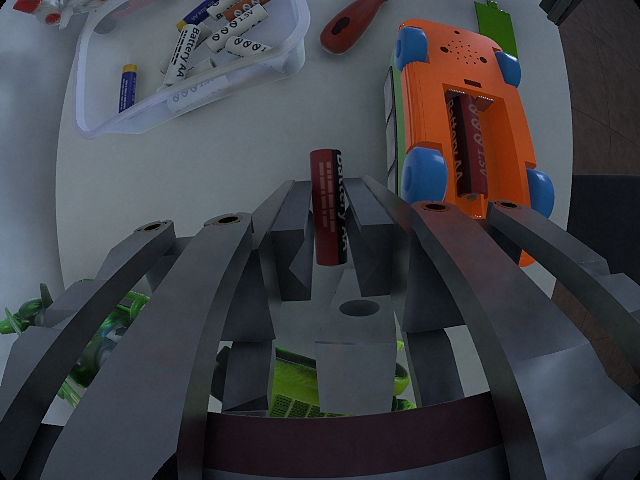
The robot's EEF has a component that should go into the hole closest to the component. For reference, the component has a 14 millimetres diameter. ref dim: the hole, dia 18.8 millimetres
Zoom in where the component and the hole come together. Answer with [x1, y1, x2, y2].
[200, 130, 450, 380]
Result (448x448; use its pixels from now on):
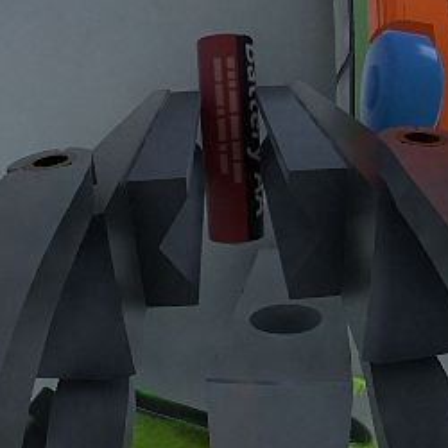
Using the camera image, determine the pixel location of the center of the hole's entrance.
(285, 318)
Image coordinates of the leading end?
(236, 242)
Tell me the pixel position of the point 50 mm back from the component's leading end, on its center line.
(224, 39)
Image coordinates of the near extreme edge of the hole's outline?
(288, 334)
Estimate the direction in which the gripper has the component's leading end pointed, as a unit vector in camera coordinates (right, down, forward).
[0.06, 0.99, 0.10]
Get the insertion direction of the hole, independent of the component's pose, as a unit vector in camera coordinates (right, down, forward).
[0.06, 0.98, 0.18]
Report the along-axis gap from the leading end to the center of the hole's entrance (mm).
20.9 mm
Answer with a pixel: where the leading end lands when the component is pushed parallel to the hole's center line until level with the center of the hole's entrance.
(240, 320)
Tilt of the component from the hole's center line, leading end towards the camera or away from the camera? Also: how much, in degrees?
towards, 4.1°
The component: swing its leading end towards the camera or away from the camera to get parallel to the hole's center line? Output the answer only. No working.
away
